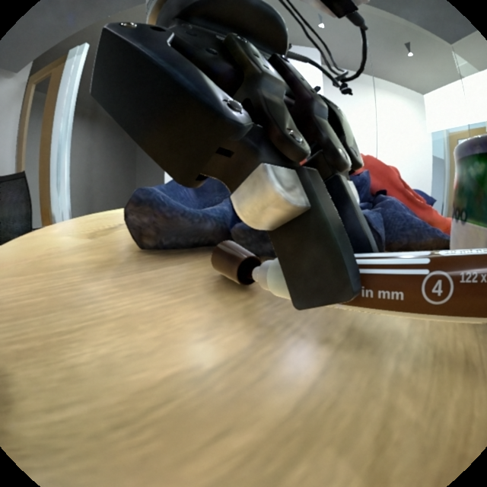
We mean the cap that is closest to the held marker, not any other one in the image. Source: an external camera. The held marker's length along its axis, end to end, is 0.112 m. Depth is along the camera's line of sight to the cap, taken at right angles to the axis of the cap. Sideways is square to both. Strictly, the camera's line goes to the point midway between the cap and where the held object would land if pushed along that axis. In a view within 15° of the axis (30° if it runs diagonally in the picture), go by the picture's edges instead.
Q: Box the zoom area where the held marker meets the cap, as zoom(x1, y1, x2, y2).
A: zoom(210, 250, 310, 350)
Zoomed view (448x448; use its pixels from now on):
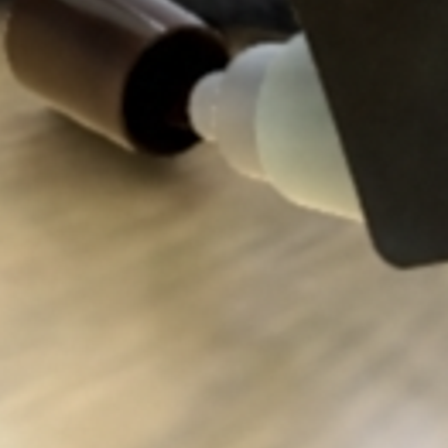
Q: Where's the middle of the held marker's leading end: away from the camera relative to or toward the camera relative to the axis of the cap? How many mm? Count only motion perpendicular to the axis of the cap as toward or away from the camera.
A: 1.4 mm toward
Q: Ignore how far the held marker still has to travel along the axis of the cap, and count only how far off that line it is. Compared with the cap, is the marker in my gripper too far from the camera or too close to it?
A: It's too close to the camera.
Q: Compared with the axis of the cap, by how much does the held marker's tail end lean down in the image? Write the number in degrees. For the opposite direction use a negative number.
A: -15
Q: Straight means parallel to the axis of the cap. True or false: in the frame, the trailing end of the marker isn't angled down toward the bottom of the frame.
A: True
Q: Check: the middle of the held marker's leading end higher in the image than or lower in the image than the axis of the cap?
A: Lower
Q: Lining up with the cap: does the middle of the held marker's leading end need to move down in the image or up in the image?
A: Up
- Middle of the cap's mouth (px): [178, 92]
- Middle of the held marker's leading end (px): [172, 107]
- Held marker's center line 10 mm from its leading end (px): [236, 114]
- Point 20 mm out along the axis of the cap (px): [305, 165]
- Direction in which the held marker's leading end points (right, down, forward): [-0.60, 0.04, 0.80]
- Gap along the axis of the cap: 1.8 mm
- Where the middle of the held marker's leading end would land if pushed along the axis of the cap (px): [162, 101]
